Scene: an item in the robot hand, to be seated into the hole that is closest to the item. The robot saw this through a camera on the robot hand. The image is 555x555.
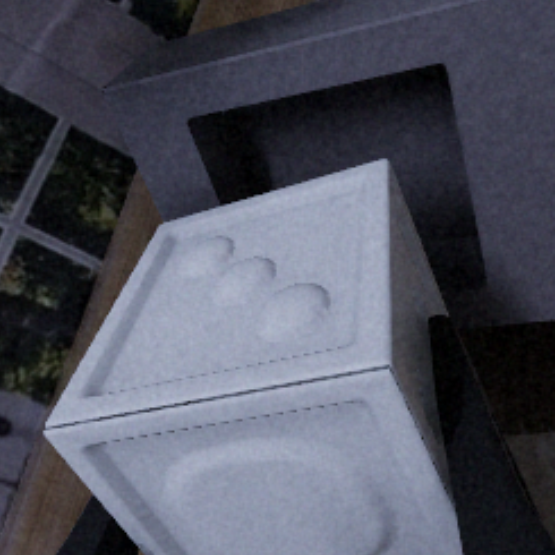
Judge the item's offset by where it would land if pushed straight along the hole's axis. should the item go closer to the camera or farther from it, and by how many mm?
closer to the camera, 20 mm
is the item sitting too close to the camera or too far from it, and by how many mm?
too far from the camera, 20 mm
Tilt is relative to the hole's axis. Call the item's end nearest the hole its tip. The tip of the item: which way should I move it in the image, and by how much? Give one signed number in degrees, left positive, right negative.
-2.0°
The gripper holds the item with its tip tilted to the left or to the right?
The tip is tilted to the left.
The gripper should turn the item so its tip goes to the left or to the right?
So the tip goes to the right.
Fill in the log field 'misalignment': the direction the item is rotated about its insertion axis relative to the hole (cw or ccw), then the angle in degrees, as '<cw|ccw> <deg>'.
ccw 5.9
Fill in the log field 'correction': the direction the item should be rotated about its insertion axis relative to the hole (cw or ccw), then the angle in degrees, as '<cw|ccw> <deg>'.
cw 5.9
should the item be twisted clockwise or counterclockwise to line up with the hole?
clockwise
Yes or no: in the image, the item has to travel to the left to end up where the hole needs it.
No
